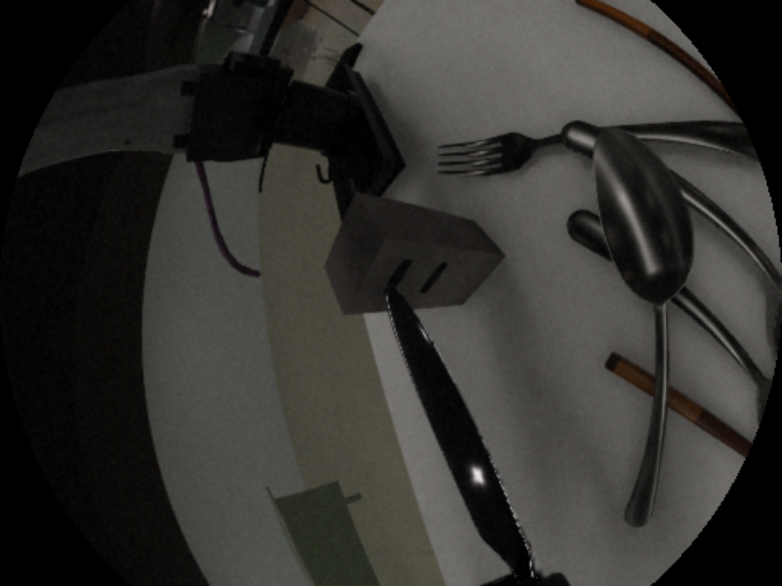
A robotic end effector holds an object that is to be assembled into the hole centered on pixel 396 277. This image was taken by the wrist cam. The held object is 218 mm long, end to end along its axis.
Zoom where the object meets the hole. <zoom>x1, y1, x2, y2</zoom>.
<zoom>290, 230, 500, 440</zoom>
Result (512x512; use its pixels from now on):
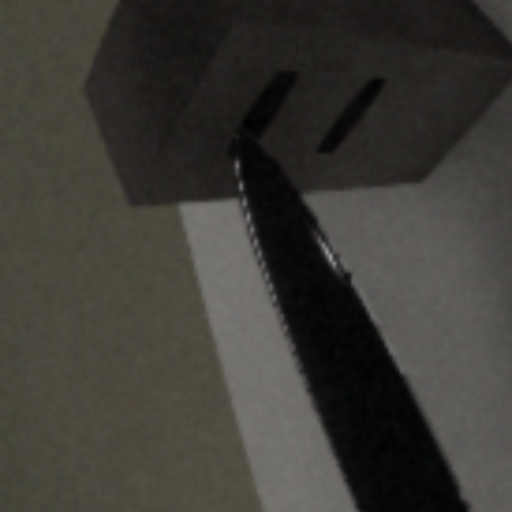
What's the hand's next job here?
Swing the object's back end 2.7° right and 3.9° farther from the camera, pivoting on its leading end. Shift the object 5 mm right and 7 mm farther from the camera. Then push it straight in.
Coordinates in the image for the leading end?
(236, 133)
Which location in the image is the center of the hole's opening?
(260, 116)
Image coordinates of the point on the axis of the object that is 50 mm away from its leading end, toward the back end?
(373, 424)
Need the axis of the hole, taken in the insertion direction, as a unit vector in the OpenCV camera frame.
[-0.41, -0.75, 0.52]
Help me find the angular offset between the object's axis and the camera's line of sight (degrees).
53.2°
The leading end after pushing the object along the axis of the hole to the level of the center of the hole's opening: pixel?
(223, 110)
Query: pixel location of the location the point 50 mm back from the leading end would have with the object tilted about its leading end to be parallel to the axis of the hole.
(392, 418)
